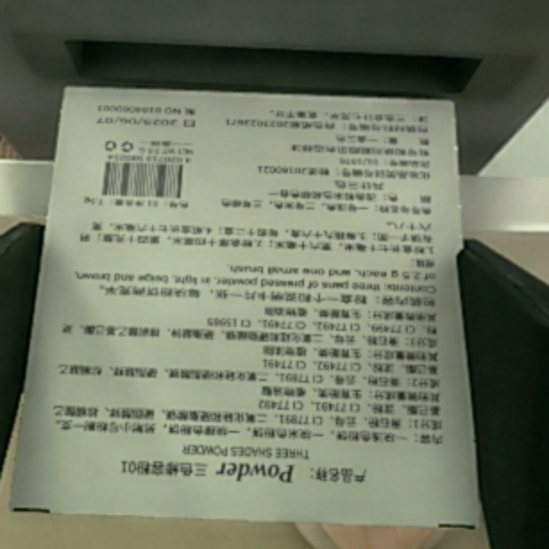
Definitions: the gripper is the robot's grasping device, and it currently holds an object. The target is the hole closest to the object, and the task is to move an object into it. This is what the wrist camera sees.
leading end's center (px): x=258, y=108
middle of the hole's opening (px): x=271, y=67
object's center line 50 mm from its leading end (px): x=249, y=355
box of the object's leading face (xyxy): [63, 85, 455, 129]
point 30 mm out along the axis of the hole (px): x=266, y=216
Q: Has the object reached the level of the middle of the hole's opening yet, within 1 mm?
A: no
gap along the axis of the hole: 4 mm
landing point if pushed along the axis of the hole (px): x=259, y=90
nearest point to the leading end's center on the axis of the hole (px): x=271, y=86
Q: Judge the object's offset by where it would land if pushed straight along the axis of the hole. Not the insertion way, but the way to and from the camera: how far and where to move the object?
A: 11 mm closer to the camera
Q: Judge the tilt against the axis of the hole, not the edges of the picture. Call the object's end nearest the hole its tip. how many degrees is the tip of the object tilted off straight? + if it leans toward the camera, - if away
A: -2°
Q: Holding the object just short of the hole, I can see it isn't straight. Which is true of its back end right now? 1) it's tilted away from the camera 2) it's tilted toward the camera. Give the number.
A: 2
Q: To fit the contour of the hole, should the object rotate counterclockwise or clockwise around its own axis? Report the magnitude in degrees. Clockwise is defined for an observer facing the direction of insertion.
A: 0 degrees
